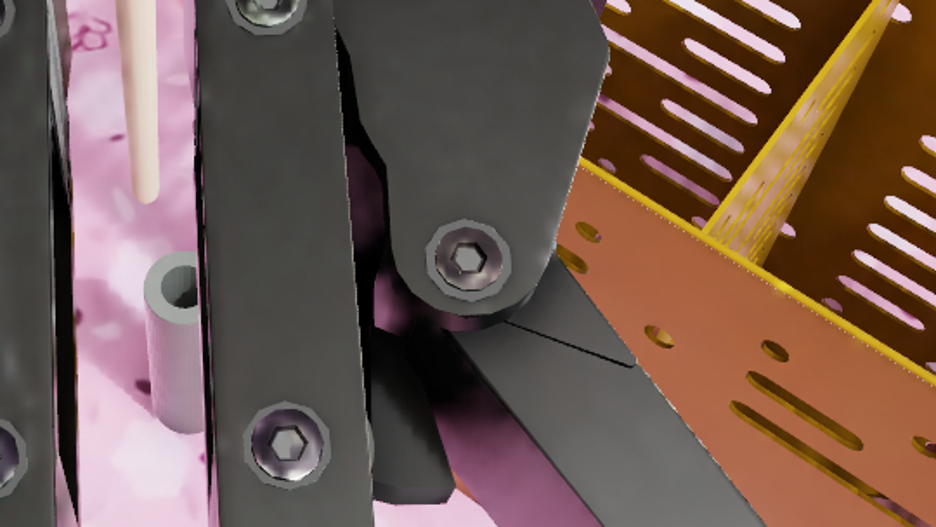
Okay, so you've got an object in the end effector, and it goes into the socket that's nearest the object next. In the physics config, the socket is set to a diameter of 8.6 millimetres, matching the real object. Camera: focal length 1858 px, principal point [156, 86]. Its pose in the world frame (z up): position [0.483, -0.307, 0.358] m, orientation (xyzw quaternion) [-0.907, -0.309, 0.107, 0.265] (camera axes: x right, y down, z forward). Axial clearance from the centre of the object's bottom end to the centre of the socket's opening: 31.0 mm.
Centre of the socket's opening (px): [184, 286]
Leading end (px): [145, 194]
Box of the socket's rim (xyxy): [160, 265, 208, 308]
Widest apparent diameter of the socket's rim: 48 px
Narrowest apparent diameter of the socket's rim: 43 px
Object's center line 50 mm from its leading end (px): [137, 54]
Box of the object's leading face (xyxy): [132, 181, 158, 206]
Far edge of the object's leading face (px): [144, 181]
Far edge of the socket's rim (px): [183, 265]
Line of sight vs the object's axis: 24°
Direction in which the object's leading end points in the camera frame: [0.02, 0.45, 0.89]
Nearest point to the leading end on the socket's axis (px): [181, 202]
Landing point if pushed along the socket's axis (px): [151, 279]
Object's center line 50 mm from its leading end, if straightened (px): [133, 22]

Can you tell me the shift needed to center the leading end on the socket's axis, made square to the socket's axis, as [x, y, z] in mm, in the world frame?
[5.7, 2.4, 0.0]

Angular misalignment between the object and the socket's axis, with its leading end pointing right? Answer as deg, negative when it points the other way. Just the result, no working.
-1

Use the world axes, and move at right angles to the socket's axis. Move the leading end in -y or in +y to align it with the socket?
+y

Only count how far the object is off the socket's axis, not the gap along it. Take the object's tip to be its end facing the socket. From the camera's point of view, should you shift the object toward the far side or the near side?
The near side

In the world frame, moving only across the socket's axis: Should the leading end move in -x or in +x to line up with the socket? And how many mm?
+x, 5.7 mm

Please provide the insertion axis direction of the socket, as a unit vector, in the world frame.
[0.00, 0.00, -1.00]

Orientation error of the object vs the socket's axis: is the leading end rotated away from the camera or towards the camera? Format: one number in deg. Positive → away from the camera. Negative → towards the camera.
6
